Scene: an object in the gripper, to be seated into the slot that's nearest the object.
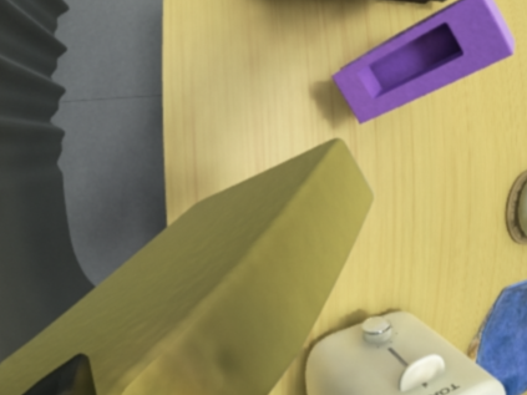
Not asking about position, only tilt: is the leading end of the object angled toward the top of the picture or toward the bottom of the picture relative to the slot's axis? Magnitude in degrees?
Down, 7°

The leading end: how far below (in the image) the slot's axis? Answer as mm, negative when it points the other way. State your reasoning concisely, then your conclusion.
Leading end at (275, 197), slot at (407, 63)
Gap along the axis ≈ 161.9 mm
Pushed straight in, it lands at (404, 71)
Its miss has a component of 8.7 px toward the bottom of the picture
Scale that way ≈ 1.3 px/mm
Offset = 8.7 / 1.3 = 6.7 mm
Answer: +6.7

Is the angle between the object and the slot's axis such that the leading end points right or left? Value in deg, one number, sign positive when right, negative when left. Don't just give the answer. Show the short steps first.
Leading end at (275, 197)
50 mm back along its center line: (201, 280)
If it were straight, that would be at (182, 279)
The difference has a component of 22.5 px right
At about 2.89 px/mm, that's 22.5 / 2.89 = 7.8 mm
Its back end leans asin(7.8 / 50) = 9° that way, so its leading end points left
Answer: -9

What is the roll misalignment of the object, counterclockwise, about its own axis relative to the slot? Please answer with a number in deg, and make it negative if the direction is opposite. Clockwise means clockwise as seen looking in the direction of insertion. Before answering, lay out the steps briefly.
Across its leading end, its midline runs from (259, 172) to (290, 221)
Matched to the slot, that would run from (258, 172) to (290, 221)
So it's rolled about 0°
Answer: 0

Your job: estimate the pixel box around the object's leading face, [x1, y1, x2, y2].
[200, 134, 373, 241]

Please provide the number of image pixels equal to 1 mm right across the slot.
1.4

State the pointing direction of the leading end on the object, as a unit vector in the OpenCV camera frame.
[0.51, -0.40, 0.76]

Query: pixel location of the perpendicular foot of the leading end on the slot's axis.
(277, 185)
